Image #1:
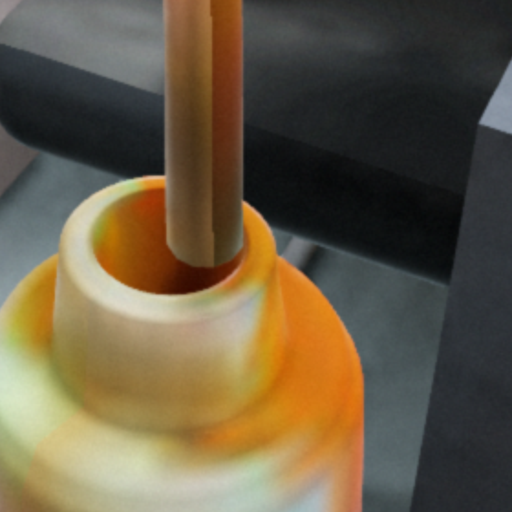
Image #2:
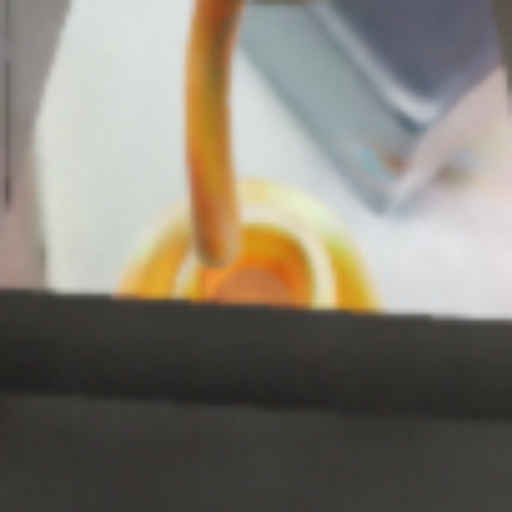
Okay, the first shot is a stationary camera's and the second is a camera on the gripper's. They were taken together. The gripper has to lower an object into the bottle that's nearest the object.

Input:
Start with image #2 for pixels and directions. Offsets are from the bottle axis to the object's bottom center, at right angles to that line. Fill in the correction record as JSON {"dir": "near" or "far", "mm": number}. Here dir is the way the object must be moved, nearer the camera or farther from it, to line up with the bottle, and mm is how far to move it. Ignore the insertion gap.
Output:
{"dir": "near", "mm": 1.3}

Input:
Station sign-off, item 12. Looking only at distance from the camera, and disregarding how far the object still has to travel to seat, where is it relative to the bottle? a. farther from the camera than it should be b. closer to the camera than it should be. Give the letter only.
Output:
a

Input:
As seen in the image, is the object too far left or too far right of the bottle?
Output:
Too far left

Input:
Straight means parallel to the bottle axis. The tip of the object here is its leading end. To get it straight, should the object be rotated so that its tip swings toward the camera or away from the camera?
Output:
Away from the camera

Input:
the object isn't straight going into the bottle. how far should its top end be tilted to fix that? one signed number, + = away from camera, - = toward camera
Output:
-6.8°

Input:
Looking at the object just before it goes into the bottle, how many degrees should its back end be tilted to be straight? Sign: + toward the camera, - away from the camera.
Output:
+6.8°
